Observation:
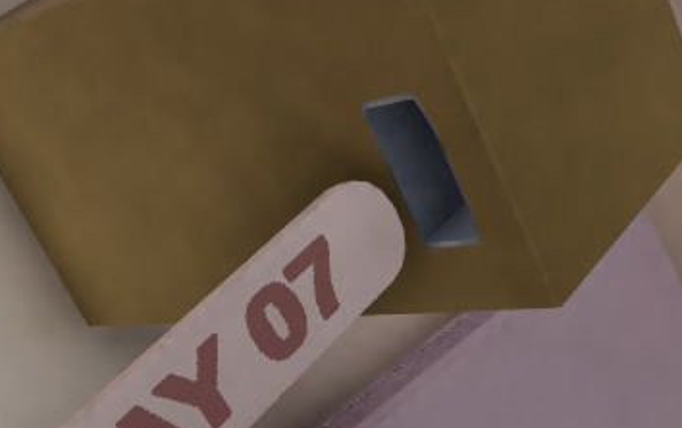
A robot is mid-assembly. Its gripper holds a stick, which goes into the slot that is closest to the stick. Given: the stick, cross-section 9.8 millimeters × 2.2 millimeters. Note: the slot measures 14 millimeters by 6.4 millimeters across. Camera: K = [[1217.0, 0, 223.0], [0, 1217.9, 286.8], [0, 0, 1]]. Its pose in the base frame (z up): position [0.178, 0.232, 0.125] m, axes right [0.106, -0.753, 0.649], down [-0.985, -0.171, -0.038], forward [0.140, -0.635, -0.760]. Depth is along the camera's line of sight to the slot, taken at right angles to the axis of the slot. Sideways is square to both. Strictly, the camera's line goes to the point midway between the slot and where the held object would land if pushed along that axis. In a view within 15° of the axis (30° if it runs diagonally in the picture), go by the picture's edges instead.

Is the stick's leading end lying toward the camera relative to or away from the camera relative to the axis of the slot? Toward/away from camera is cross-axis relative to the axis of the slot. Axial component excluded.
Away
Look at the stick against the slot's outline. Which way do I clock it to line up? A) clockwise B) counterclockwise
A
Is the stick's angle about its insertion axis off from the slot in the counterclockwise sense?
Yes.
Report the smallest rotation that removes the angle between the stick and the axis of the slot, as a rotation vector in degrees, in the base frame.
[0, 0, 0]
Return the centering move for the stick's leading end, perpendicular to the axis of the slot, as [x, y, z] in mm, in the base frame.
[1.3, 1.2, 3.2]
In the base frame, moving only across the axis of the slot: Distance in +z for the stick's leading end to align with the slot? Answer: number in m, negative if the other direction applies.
+0.003
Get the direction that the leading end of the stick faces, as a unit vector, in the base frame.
[0.69, -0.73, -0.01]
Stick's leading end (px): (387, 209)
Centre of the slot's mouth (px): (422, 173)
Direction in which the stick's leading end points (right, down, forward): [0.62, -0.55, 0.56]
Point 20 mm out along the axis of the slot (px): (288, 300)
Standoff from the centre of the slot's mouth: 0.003 m
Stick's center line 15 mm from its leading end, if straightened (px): (288, 303)
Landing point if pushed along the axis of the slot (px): (402, 194)
